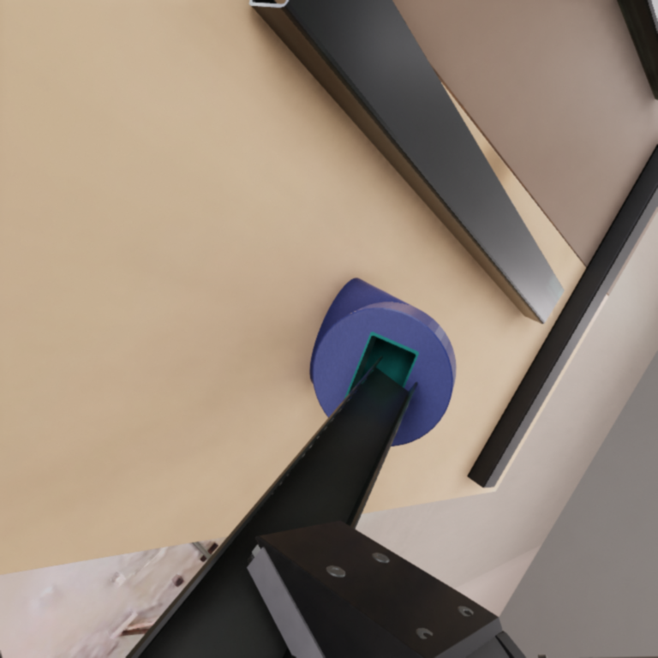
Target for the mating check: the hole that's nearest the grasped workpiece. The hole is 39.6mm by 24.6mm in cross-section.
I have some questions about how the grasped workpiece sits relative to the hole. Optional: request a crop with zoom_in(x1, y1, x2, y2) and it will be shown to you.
zoom_in(240, 260, 520, 540)
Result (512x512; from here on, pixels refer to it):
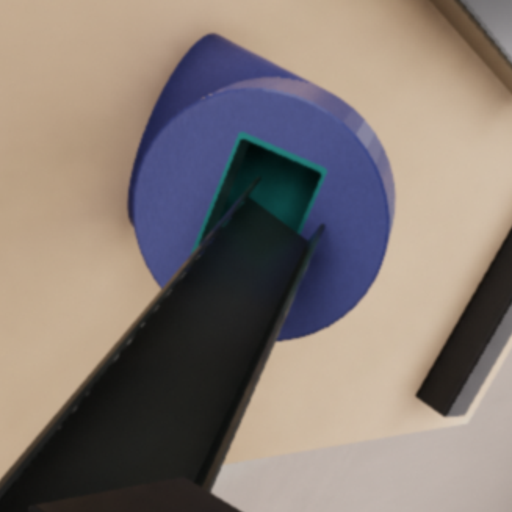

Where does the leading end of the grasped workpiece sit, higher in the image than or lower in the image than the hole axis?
lower

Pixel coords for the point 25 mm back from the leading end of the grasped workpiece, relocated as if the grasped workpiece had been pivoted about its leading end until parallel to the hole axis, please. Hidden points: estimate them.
[234, 277]

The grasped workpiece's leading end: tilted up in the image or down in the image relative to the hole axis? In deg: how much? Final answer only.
0°

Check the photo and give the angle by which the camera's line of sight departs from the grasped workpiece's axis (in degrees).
20

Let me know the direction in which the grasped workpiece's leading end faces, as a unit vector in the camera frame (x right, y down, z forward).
[0.28, -0.17, 0.95]

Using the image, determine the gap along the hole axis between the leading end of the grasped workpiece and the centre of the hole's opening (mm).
0

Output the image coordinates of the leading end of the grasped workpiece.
[253, 250]

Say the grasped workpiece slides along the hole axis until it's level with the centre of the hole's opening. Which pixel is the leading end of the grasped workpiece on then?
[253, 250]

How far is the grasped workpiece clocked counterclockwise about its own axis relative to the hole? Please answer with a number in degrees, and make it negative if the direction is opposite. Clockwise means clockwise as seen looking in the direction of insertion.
-14

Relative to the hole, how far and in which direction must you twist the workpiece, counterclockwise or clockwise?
Twist it 14° counterclockwise.

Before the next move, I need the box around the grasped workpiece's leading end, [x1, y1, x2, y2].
[184, 174, 326, 325]

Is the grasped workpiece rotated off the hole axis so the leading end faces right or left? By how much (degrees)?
1° left

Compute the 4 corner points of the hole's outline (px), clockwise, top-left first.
[241, 137], [322, 173], [269, 296], [192, 259]
